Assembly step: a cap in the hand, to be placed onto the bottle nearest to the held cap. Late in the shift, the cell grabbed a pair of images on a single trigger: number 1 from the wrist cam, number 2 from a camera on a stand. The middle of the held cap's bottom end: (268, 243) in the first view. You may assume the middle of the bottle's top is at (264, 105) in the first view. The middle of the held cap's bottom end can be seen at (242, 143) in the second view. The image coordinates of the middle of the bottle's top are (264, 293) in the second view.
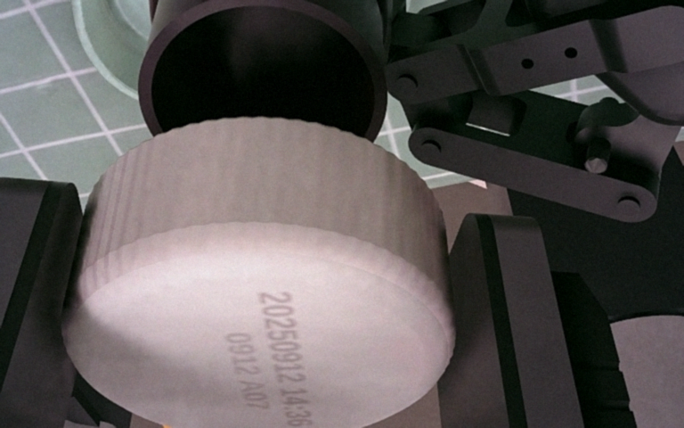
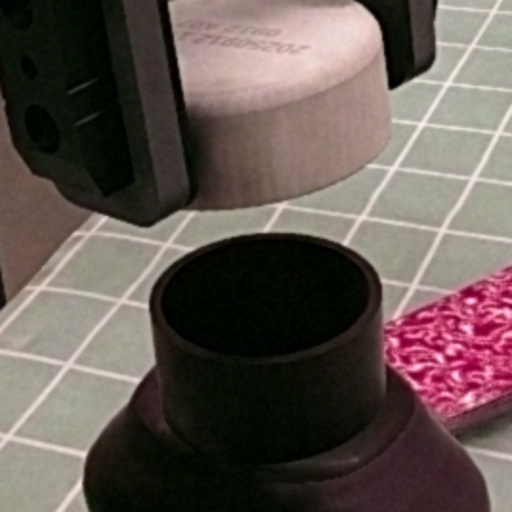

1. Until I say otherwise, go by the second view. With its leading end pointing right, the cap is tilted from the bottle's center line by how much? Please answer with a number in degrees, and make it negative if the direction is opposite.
4
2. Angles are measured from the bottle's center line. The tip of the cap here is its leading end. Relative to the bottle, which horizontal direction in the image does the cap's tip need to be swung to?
Left
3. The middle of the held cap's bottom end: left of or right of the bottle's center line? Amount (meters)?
left, 0.0015 m
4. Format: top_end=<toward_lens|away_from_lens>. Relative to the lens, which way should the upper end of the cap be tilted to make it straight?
top_end=toward_lens
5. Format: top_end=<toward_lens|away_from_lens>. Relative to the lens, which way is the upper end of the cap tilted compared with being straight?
top_end=away_from_lens
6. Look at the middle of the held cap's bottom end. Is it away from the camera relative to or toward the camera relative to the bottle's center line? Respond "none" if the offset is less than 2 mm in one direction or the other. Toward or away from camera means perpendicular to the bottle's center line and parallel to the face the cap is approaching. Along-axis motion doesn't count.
none
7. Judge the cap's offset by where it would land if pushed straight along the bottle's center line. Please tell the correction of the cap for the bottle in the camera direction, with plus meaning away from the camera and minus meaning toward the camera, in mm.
+1.1 mm
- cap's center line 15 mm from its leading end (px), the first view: (261, 357)
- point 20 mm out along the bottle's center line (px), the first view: (255, 206)
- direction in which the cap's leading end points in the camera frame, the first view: [-0.02, -0.77, 0.63]
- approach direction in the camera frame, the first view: [-0.02, -0.71, 0.70]
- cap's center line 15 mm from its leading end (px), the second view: (227, 42)
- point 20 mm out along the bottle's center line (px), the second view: (255, 174)
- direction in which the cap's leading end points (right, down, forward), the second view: [0.15, 0.89, 0.43]
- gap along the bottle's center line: 0.0258 m
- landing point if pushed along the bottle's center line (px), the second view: (254, 297)
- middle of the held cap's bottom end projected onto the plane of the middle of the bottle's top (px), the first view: (276, 107)
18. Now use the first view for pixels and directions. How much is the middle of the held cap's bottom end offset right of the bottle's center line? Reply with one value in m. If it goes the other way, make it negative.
0.0018
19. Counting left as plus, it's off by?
-1.8 mm
